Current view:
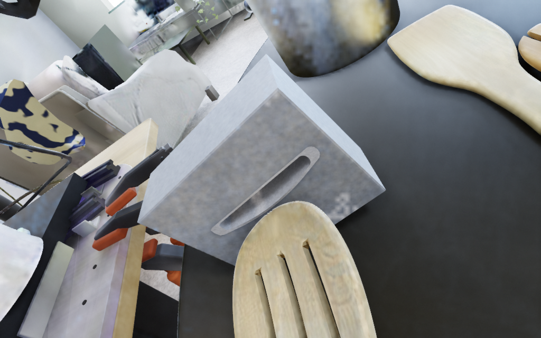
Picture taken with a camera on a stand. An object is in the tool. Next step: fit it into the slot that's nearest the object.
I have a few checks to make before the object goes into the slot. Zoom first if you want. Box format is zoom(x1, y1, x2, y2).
zoom(140, 68, 410, 338)
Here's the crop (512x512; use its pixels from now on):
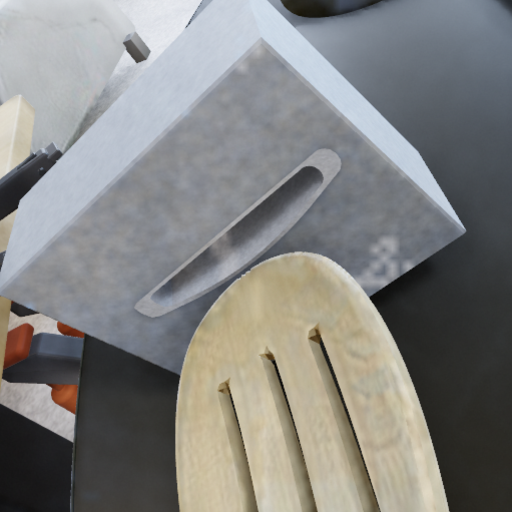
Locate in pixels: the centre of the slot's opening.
[238, 246]
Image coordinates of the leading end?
[246, 275]
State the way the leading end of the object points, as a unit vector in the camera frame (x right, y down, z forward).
[-0.19, -0.66, 0.73]
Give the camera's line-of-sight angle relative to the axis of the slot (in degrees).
45.1°
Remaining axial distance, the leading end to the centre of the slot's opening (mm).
6.0 mm
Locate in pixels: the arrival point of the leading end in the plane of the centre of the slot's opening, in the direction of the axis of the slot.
[243, 258]
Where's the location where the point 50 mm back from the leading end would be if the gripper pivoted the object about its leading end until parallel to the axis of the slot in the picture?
[279, 475]
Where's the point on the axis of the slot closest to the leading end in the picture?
[241, 263]
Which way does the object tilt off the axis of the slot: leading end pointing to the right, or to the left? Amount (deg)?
left, 3.2°
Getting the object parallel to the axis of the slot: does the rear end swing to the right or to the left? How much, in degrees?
left, 3.2°
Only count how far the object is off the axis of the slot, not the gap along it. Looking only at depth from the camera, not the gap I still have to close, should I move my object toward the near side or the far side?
Toward the near side.
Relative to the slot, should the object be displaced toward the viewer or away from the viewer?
Toward the viewer
